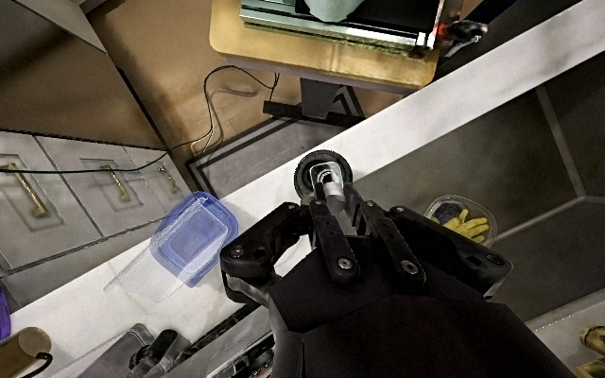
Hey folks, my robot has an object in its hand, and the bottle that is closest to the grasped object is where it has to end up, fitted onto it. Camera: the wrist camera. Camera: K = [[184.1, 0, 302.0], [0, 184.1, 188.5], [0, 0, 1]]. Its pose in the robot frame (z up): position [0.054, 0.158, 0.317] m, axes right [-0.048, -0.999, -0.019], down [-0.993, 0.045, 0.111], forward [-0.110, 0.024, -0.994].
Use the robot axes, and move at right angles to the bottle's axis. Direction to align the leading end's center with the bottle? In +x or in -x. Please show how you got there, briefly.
Move right ≈ 1.0 mm, along [-0.05, -1.00, 0.00]
Move down in the image ≈ -9.2 mm, along [-1.00, 0.05, 0.00]
x: 1.0 × -0.05 + -9.2 × -1.0 = 9.1 mm
=> +x
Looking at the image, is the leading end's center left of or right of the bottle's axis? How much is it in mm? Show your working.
Leading end at (330, 191), bottle at (329, 180)
Gap along the axis ≈ 15.8 mm
Pushed straight on, it lands at (328, 189)
Its miss has a component of 0.9 px left
Scale that way ≈ 0.97 px/mm
Offset = 0.9 / 0.97 = 0.9 mm
=> left, 0.9 mm
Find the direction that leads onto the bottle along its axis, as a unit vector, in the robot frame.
[0.00, 0.00, -1.00]
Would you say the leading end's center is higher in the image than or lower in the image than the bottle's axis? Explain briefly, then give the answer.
Leading end at (330, 191), bottle at (329, 180)
Gap along the axis ≈ 15.8 mm
Pushed straight on, it lands at (328, 189)
Its miss has a component of 8.9 px down in the image
Scale that way ≈ 0.96 px/mm
Offset = 8.9 / 0.96 = 9.3 mm
=> lower
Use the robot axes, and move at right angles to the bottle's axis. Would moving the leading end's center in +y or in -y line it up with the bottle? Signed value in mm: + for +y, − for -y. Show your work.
Move right ≈ 1.0 mm, along [-0.05, -1.00, 0.00]
Move down in the image ≈ -9.2 mm, along [-1.00, 0.05, 0.00]
y: 1.0 × -1.0 + -9.2 × 0.05 = -1.5 mm
=> -1.5
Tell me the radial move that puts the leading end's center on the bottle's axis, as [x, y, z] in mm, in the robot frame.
[9.2, -1.4, 0.0]
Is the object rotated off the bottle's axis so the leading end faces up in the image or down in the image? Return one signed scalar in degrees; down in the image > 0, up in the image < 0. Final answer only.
-30
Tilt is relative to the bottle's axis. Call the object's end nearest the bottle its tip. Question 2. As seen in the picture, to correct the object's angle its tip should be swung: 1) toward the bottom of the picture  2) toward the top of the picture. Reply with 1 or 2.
1
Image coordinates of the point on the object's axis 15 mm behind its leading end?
(332, 201)
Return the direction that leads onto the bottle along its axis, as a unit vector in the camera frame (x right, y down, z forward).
[0.02, -0.11, 0.99]
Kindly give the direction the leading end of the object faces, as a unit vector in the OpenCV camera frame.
[0.00, -0.60, 0.80]
